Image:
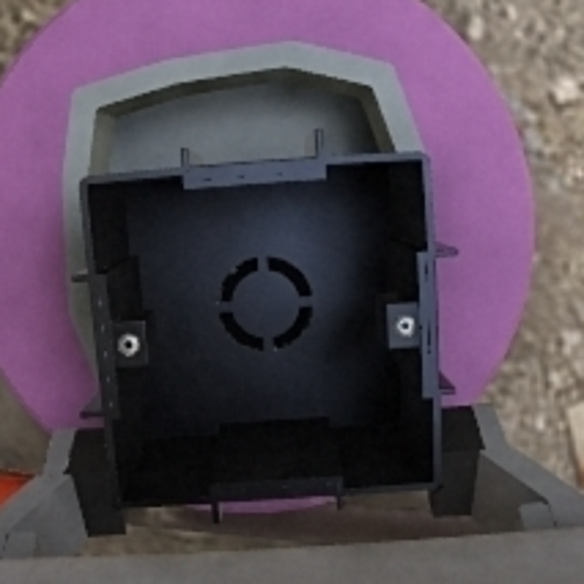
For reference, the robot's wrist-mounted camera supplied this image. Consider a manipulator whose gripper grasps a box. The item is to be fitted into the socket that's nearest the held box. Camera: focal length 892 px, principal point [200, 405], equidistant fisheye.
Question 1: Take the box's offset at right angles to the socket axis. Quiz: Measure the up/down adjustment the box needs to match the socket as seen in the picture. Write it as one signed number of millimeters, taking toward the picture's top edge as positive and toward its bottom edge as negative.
+16.6 mm
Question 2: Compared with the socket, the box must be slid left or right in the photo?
Left
